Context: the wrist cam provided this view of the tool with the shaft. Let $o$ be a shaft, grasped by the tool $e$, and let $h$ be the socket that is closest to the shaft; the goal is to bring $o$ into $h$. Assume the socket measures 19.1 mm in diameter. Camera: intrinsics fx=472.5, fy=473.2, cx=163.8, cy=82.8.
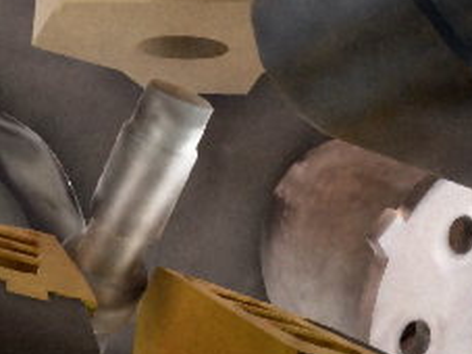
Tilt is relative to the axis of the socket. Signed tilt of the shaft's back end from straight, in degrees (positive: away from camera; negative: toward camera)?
+19°

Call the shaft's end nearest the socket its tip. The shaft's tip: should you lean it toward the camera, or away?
away

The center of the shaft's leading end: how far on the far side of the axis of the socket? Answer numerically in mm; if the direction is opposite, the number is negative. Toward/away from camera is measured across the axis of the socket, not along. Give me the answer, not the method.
-1.8

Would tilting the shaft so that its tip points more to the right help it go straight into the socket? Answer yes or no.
no

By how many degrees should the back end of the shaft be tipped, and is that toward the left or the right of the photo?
22°, toward the right.

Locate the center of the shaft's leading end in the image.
[181, 92]

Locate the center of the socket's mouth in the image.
[182, 48]

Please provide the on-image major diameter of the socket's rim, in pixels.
93

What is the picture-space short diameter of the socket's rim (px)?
24

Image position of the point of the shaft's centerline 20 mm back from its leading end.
[142, 181]

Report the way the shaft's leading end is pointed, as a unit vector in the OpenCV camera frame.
[0.40, -0.90, -0.16]

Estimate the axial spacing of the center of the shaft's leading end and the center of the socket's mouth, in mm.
9.4

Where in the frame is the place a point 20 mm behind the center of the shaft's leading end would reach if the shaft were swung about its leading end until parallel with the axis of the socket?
[177, 197]

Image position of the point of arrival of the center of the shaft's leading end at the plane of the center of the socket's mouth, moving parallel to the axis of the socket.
[183, 46]
